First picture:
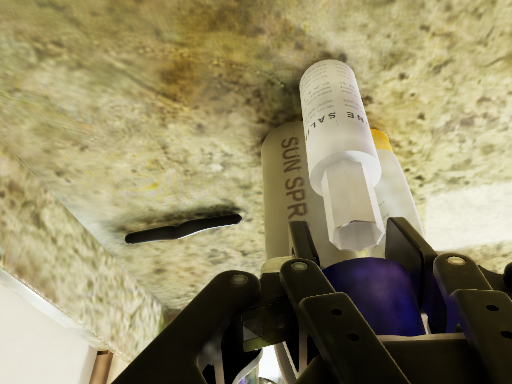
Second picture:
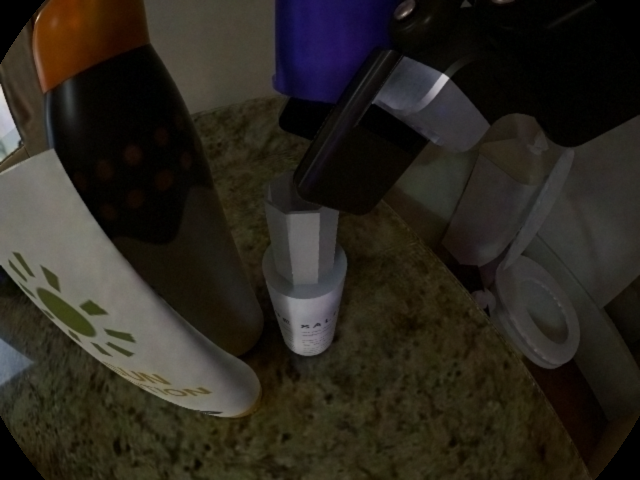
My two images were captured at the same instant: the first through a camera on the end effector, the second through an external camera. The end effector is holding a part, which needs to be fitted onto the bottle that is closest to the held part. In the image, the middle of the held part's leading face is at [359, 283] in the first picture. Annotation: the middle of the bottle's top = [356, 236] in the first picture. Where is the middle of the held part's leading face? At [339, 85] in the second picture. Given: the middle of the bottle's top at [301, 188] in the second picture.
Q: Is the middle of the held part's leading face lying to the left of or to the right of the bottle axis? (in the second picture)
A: Right

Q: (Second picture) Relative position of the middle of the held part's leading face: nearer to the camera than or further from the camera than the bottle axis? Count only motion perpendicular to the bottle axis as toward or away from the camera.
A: Further

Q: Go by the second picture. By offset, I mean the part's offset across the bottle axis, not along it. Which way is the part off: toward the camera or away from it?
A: Away from the camera, 8.2 mm.

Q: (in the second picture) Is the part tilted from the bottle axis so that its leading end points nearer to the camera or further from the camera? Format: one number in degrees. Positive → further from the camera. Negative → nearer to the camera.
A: +1
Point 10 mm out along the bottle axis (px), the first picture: [360, 256]
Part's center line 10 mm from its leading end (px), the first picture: [364, 309]
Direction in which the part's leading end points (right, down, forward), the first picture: [-0.01, -0.73, 0.68]
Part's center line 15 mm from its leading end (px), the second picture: [343, 31]
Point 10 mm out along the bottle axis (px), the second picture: [300, 160]
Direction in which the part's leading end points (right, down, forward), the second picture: [-0.03, 0.65, 0.76]
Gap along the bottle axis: 29.5 mm
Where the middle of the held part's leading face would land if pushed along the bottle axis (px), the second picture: [333, 174]
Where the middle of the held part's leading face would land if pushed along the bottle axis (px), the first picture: [347, 219]
